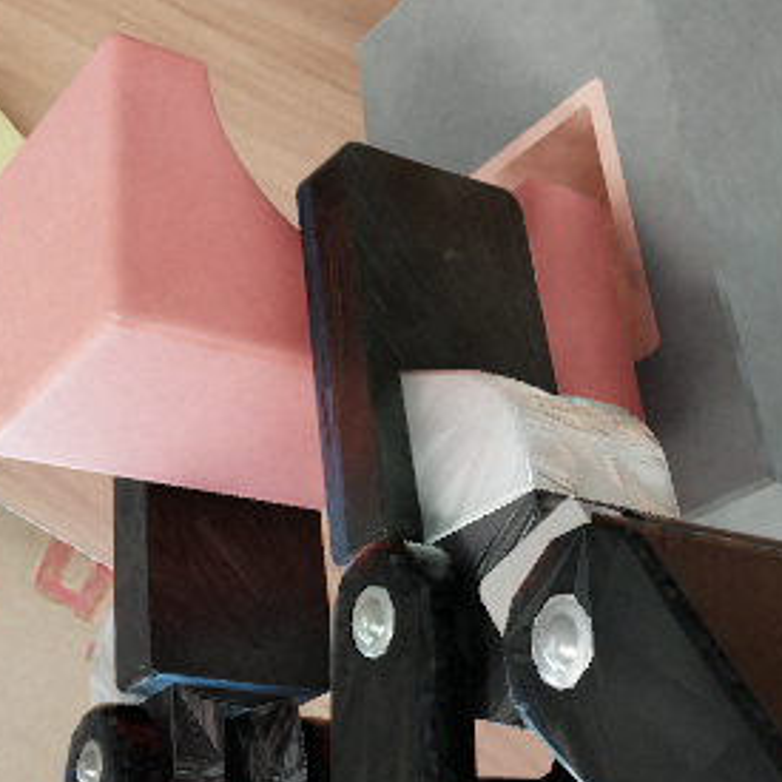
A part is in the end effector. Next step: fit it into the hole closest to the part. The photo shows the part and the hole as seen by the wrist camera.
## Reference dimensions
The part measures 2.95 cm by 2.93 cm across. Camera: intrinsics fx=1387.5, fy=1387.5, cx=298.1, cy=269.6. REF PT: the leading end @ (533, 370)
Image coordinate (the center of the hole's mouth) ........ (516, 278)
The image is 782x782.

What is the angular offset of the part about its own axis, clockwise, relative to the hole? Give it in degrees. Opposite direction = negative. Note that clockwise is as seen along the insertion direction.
1
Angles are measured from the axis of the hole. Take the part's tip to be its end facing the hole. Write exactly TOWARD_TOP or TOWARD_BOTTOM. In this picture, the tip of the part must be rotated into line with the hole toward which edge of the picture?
TOWARD_BOTTOM
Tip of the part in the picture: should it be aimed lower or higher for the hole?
lower
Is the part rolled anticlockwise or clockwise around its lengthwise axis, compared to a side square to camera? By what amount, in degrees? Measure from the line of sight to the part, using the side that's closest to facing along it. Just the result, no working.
Anticlockwise, 34 deg
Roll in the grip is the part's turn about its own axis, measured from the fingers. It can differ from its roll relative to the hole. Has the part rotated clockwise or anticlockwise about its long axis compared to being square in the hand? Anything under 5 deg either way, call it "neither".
neither
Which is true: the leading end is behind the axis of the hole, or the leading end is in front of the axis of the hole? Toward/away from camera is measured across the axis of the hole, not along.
In front
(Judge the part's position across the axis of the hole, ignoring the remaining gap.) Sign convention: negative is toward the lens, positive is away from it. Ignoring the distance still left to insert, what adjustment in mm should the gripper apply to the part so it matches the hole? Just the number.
9.5
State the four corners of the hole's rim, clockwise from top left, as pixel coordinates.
(419, 231), (588, 101), (640, 338), (447, 451)
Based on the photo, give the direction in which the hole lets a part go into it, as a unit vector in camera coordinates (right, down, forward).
[0.82, 0.26, 0.51]
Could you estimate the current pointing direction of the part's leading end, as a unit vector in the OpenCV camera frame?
[0.83, 0.23, 0.51]
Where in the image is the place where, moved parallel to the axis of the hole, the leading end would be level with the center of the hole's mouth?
(542, 373)
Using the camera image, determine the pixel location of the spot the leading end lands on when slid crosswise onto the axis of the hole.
(507, 275)
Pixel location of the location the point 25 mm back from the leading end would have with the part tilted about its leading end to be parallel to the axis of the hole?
(354, 316)
